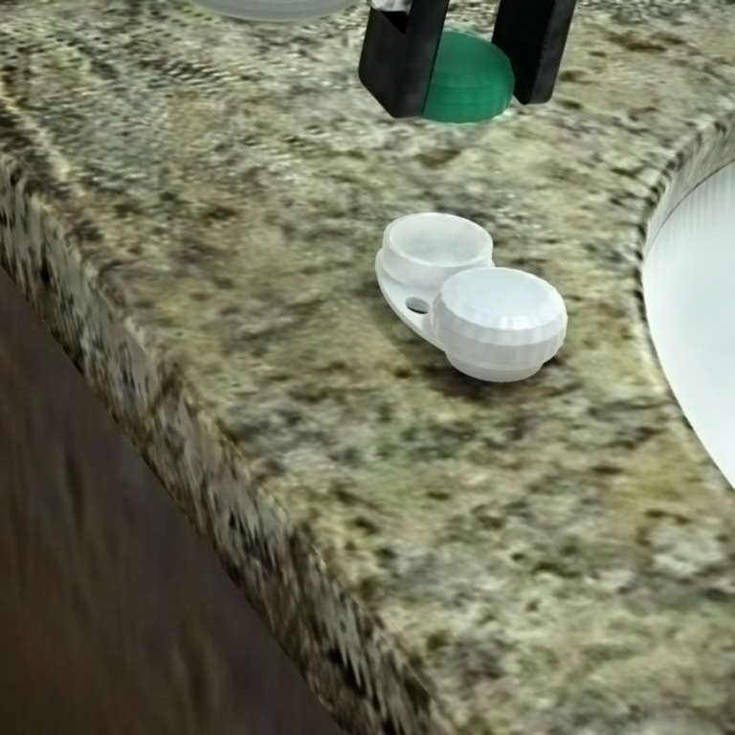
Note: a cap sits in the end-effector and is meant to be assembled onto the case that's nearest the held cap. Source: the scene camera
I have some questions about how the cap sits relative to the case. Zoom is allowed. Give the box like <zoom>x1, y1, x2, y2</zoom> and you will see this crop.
<zoom>270, 0, 590, 320</zoom>
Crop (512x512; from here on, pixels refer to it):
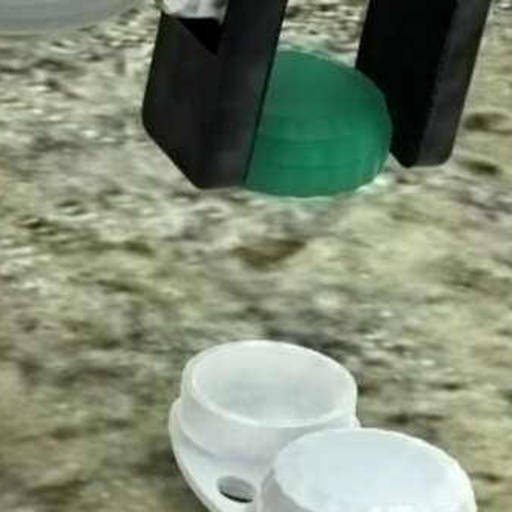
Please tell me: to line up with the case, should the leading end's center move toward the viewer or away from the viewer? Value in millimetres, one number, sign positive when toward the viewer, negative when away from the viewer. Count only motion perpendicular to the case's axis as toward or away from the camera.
4
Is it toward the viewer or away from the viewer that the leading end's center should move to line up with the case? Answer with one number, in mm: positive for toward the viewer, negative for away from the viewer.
4
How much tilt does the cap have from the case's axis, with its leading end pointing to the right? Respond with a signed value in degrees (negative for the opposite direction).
-2
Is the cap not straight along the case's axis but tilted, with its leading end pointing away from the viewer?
Yes
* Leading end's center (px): (280, 145)
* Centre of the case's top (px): (270, 381)
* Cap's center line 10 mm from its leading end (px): (289, 85)
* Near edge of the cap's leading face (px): (274, 197)
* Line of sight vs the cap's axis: 62°
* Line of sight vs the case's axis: 61°
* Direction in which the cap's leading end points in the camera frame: [-0.11, 0.81, 0.57]
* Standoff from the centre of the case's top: 38 mm
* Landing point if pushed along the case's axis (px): (257, 367)
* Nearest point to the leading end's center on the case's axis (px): (294, 159)
